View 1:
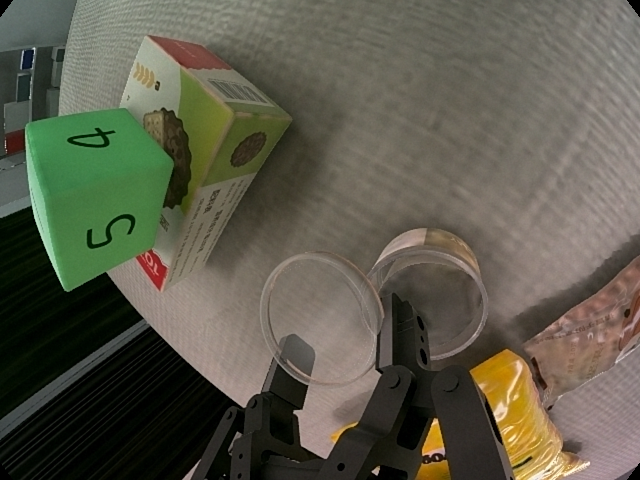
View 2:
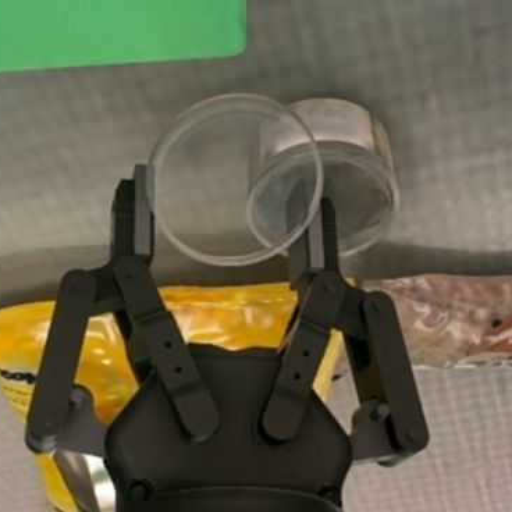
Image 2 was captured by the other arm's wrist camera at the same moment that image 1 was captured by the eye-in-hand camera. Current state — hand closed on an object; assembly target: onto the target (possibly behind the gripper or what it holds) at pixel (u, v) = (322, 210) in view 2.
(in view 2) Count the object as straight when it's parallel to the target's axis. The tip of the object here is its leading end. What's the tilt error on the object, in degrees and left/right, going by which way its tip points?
10° left

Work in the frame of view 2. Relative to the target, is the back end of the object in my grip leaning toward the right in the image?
Yes

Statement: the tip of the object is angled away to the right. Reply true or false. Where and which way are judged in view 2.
false

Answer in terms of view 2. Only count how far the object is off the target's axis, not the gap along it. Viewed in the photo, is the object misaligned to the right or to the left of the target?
Left

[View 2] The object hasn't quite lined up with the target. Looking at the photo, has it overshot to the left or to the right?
It has overshot to the left.

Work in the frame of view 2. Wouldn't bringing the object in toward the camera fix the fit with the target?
No

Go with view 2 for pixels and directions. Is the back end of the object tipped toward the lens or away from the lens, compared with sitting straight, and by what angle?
Toward the lens, 20°

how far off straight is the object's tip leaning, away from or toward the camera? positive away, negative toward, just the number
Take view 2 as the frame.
+20°

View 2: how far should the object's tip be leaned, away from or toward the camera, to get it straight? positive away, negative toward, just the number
-20°
